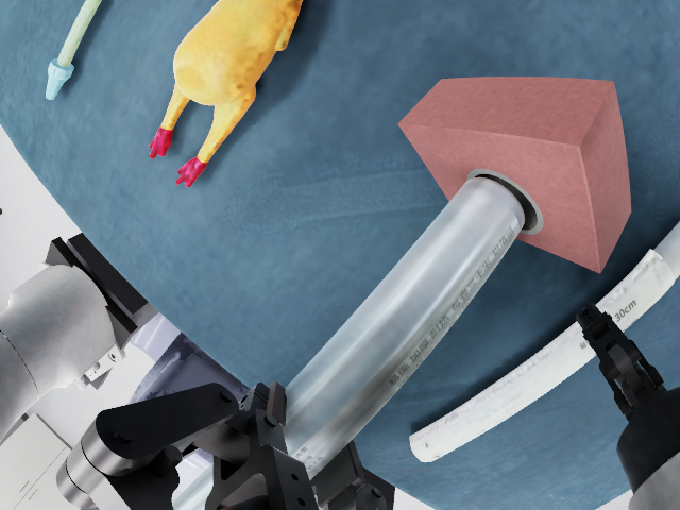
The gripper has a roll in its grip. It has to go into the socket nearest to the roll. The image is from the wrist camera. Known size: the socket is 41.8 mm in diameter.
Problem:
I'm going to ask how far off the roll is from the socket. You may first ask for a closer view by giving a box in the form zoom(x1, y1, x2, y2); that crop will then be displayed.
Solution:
zoom(250, 50, 580, 380)
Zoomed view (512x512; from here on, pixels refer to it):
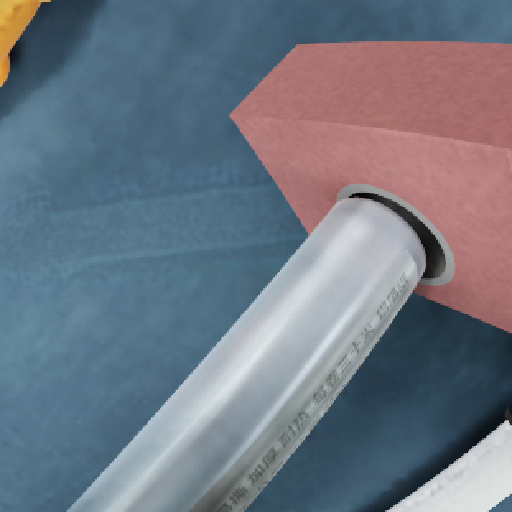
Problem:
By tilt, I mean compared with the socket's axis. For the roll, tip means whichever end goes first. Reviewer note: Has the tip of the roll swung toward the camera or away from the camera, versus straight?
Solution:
The tip has swung 7° away from the camera.
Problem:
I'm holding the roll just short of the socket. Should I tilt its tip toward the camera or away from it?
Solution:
Toward the camera.
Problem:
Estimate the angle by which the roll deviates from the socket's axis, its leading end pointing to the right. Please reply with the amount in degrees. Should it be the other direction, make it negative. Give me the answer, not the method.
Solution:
0
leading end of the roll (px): [380, 237]
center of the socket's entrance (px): [394, 237]
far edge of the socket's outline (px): [379, 257]
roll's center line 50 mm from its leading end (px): [296, 346]
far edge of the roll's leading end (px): [365, 259]
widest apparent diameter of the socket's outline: 121 px
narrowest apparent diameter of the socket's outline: 54 px
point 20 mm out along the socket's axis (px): [362, 280]
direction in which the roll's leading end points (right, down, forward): [0.67, -0.72, 0.17]
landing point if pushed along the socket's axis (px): [385, 231]
